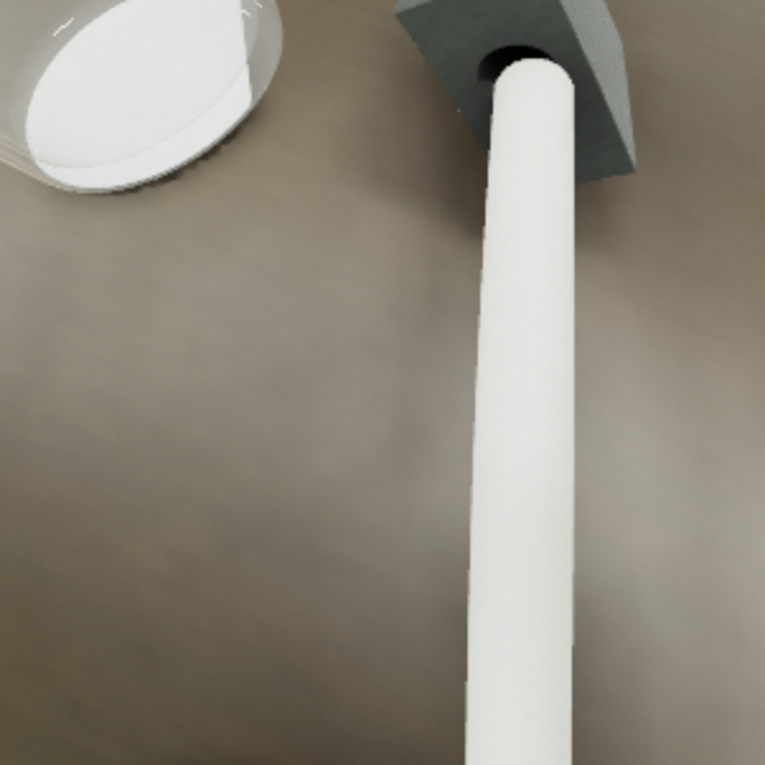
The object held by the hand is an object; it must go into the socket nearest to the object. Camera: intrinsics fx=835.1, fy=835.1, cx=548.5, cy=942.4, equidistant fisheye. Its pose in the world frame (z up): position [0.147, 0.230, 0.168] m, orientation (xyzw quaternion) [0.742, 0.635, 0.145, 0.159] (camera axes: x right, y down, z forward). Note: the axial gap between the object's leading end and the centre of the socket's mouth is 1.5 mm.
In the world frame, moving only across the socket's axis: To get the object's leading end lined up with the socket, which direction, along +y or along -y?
-y
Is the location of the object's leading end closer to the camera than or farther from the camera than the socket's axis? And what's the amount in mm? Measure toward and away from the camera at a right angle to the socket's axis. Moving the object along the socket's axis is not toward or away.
Closer, 0.5 mm
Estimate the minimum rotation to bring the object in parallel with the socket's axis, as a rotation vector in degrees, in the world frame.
[-2, -10, 0]
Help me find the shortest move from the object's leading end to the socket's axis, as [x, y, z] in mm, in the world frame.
[-0.2, -2.3, -0.4]
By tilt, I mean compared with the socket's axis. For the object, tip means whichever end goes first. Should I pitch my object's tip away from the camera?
Yes.
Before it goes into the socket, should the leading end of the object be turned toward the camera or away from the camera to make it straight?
away
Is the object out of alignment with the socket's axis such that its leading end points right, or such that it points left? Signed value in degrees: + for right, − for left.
0
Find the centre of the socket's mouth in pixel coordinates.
(517, 75)
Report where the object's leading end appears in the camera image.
(534, 77)
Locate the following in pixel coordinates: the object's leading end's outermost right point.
(569, 78)
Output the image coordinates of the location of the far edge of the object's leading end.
(533, 98)
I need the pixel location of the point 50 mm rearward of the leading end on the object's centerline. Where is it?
(526, 334)
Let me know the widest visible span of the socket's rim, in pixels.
83 px
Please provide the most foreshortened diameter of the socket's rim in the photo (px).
59 px
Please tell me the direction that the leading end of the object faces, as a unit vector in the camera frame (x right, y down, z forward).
[0.01, -0.99, -0.17]
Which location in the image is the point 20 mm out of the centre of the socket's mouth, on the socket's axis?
(514, 142)
